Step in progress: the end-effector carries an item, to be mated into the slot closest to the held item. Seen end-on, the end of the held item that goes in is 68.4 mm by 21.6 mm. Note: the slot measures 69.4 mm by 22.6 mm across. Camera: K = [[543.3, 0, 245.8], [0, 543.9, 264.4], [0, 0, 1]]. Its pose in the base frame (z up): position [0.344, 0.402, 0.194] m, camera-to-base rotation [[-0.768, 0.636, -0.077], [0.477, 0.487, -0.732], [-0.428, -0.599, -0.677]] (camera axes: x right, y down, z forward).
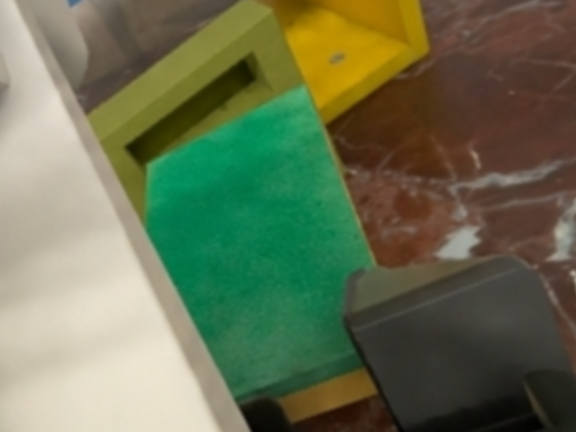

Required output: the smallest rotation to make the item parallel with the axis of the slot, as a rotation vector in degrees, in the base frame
[0, 0, 20]
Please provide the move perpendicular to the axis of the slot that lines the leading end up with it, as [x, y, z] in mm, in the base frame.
[2.6, -0.2, 0.5]
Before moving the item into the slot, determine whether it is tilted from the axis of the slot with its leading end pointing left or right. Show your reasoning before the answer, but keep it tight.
Leading end at (235, 145)
50 mm back along its center line: (250, 228)
If it were straight, that would be at (295, 202)
The difference has a component of 41.2 px left
At about 2.79 px/mm, that's 41.2 / 2.79 = 14.8 mm
Its tail end leans asin(14.8 / 50) = 17° that way, so its leading end points right
Answer: Right
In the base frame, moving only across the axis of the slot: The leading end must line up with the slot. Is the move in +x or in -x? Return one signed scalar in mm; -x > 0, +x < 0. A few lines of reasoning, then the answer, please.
Move right ≈ -2.6 mm, along [-0.88, 0.08, -0.47]
Move down in the image ≈ 0.7 mm, along [0.47, -0.04, -0.88]
x: -2.6 × -0.88 + 0.7 × 0.47 = 2.6 mm
Answer: -2.6
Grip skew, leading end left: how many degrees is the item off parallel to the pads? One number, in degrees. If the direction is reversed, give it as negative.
0
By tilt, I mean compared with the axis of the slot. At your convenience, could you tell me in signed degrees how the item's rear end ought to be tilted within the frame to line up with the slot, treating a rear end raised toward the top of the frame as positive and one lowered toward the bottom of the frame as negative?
+9°
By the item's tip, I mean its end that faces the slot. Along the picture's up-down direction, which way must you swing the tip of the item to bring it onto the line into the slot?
Downward
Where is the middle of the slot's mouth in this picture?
(200, 119)
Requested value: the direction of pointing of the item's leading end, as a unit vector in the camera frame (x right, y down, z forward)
[-0.11, -0.71, 0.70]
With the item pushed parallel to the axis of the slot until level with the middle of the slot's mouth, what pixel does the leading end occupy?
(206, 116)
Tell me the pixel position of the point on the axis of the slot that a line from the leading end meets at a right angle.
(229, 147)
